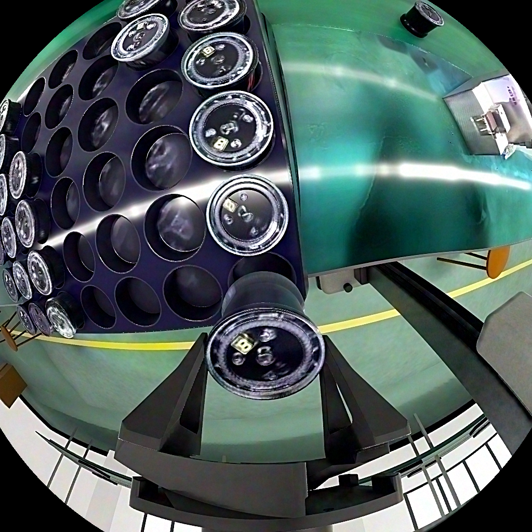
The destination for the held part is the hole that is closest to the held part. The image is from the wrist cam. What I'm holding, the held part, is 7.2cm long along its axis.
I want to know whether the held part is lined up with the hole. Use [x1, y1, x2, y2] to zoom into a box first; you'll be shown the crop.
[160, 220, 350, 410]
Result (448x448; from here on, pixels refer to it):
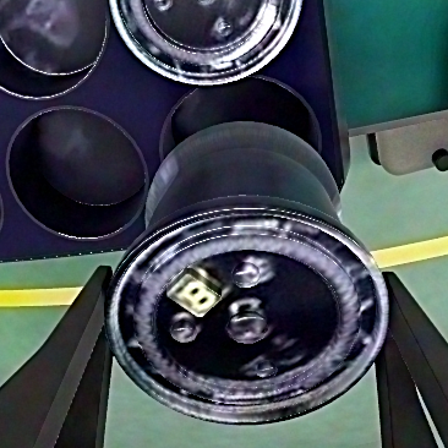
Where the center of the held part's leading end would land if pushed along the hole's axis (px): [241, 149]
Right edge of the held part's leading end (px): [336, 207]
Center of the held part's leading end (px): [243, 211]
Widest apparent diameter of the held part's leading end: 187 px
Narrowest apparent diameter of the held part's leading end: 168 px
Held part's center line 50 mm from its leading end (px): [245, 286]
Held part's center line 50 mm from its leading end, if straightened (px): [246, 300]
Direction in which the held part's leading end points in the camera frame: [-0.03, -0.24, 0.97]
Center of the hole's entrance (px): [240, 150]
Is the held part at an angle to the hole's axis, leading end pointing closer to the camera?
No
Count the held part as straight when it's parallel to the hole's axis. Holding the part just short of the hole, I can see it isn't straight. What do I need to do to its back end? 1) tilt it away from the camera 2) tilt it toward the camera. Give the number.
1
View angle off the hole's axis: 25°
